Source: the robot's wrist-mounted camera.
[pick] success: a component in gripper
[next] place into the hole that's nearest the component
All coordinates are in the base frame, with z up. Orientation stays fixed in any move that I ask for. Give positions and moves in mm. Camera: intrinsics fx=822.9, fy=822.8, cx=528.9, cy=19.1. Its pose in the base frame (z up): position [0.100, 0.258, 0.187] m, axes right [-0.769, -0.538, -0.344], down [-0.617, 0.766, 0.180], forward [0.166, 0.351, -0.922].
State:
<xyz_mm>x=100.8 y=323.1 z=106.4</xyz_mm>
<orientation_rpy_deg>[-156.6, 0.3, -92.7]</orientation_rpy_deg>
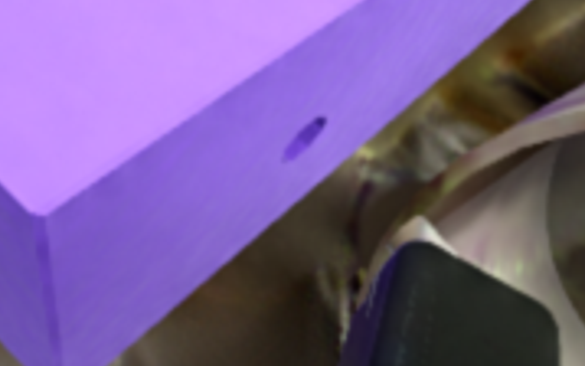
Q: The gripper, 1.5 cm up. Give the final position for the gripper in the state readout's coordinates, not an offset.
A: x=100.8 y=323.1 z=121.4
